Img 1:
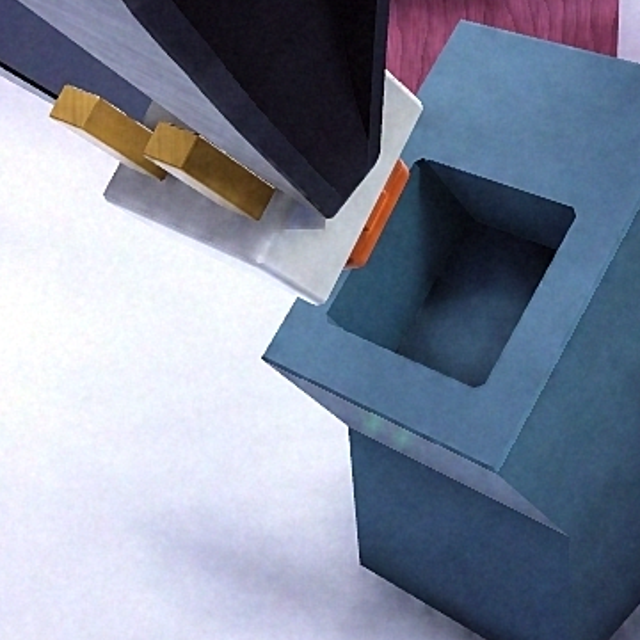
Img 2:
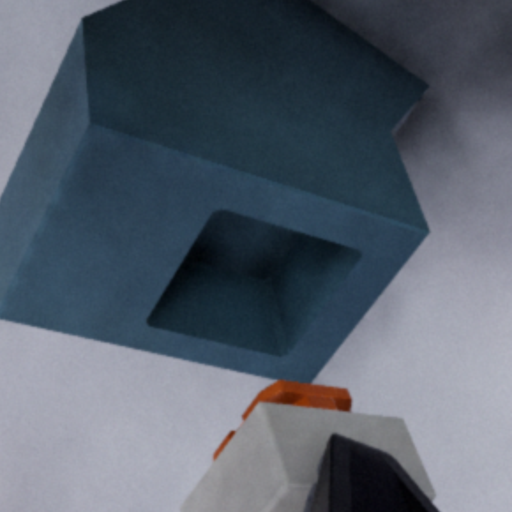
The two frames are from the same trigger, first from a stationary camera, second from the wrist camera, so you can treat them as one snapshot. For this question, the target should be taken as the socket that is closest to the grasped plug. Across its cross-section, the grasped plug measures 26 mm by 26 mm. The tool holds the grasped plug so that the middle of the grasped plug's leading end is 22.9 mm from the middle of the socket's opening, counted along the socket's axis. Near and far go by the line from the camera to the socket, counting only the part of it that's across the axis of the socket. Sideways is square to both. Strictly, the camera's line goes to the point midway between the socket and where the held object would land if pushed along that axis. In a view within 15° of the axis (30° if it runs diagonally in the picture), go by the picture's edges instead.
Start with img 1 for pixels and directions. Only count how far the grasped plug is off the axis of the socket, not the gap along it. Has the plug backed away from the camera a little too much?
Yes
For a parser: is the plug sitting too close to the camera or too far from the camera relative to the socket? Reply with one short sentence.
It is too far from the camera.
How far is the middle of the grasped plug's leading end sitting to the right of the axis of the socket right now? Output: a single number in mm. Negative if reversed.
-5.4
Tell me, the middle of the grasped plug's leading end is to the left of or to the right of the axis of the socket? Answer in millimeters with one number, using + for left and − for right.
+5.4
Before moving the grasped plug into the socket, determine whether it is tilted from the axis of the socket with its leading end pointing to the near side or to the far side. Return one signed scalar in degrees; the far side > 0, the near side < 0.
+3
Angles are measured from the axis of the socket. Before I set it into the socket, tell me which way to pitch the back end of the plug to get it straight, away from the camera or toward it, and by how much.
Away from the camera by 3°
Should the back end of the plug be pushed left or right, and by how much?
Right, 6°
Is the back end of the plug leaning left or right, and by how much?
Left, 6°
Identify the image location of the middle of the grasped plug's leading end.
[322, 195]
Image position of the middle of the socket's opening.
[447, 266]
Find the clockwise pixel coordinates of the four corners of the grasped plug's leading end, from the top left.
[288, 115], [420, 161], [359, 282], [230, 226]
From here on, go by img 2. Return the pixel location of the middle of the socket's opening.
[253, 288]
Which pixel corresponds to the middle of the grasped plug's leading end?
[279, 425]
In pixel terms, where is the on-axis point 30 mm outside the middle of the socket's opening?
[285, 437]
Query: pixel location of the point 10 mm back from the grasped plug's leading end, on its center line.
[297, 480]
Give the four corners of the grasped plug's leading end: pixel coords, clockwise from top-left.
[268, 374], [357, 386], [288, 470], [201, 464]
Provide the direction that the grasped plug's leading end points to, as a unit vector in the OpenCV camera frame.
[-0.28, -0.72, 0.63]
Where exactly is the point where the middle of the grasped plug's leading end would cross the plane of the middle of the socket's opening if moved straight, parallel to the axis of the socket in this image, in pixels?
[256, 316]
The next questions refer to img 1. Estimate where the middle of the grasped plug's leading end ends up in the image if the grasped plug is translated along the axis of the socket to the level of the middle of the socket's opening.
[400, 275]
